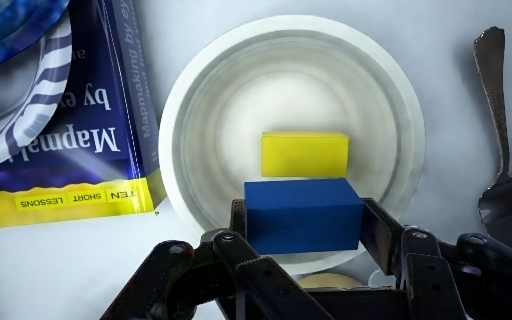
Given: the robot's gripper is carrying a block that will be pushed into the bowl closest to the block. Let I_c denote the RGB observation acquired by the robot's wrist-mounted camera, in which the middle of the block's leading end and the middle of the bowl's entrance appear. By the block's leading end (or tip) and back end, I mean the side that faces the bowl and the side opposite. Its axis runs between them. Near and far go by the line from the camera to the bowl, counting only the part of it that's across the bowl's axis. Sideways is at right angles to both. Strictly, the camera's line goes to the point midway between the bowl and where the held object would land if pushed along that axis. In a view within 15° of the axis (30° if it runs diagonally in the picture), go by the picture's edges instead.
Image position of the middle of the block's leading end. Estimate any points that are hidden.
x=294, y=201

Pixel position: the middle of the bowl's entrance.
x=292, y=155

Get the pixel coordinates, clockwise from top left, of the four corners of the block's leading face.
x=243, y=181, x=345, y=177, x=340, y=219, x=245, y=223

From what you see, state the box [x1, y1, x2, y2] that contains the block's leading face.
[243, 177, 345, 223]

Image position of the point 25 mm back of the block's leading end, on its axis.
x=303, y=226

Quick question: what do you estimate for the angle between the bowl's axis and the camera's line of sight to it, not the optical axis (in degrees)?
13 degrees

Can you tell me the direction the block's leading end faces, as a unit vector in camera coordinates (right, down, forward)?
[-0.07, -0.39, 0.92]

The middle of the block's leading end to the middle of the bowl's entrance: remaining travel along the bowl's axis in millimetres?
Unclear when looking along the axis: roughly 0 to 19 mm. A side view would settle it.

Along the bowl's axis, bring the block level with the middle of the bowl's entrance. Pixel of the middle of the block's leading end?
x=292, y=197

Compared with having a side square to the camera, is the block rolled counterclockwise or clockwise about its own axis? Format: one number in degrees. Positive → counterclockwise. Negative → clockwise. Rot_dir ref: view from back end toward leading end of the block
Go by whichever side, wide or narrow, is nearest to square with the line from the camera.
-19

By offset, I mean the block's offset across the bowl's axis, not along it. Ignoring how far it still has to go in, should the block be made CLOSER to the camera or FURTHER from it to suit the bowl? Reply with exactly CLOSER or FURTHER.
CLOSER

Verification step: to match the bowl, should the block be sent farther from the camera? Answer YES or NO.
NO

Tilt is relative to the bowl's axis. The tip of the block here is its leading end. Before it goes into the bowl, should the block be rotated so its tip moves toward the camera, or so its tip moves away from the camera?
It should be rotated so its tip moves away from the camera.

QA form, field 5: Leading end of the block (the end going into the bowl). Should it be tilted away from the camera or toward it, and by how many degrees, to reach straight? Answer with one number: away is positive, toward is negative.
11°
